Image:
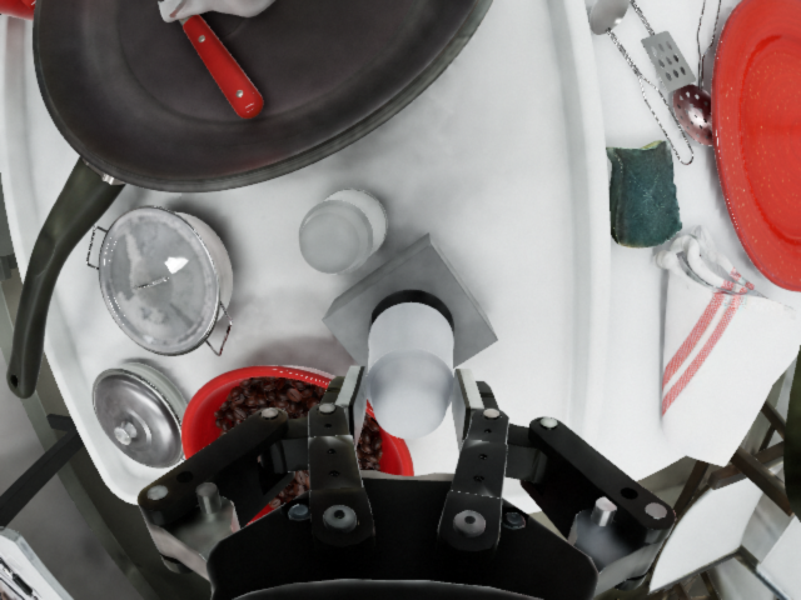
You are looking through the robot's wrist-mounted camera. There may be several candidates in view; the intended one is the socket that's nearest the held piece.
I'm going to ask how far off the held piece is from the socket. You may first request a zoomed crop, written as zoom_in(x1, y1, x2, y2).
zoom_in(300, 250, 490, 440)
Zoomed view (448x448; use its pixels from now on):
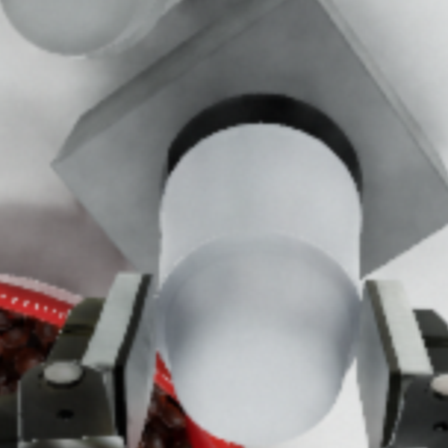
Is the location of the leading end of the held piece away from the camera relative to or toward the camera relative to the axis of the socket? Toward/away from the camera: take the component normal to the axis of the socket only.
Away
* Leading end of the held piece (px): [260, 217]
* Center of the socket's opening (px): [261, 190]
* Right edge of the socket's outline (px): [362, 193]
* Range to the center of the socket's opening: 23.1 cm
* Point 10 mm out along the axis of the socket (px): [261, 207]
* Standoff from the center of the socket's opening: 9 mm
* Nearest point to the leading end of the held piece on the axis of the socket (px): [261, 205]
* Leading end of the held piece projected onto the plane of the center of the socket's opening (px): [261, 201]
